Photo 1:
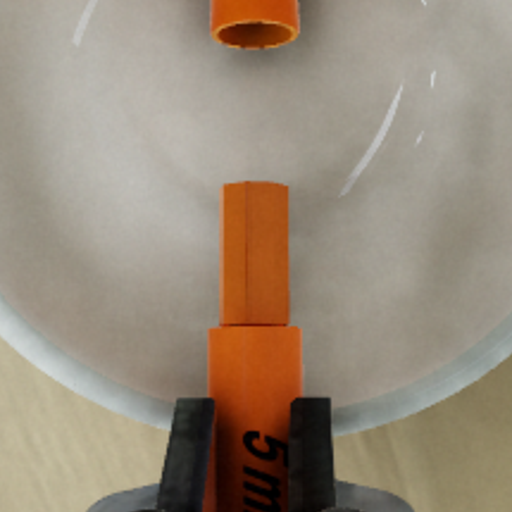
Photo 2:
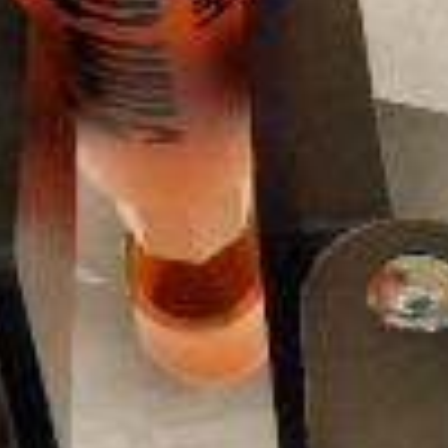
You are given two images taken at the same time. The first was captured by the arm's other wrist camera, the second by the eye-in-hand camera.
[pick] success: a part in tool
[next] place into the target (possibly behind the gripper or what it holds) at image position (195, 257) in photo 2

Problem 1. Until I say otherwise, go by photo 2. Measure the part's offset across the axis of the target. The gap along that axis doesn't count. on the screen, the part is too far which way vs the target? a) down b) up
a

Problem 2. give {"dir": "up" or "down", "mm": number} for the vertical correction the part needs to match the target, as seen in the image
{"dir": "up", "mm": 1.8}

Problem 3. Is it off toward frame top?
No
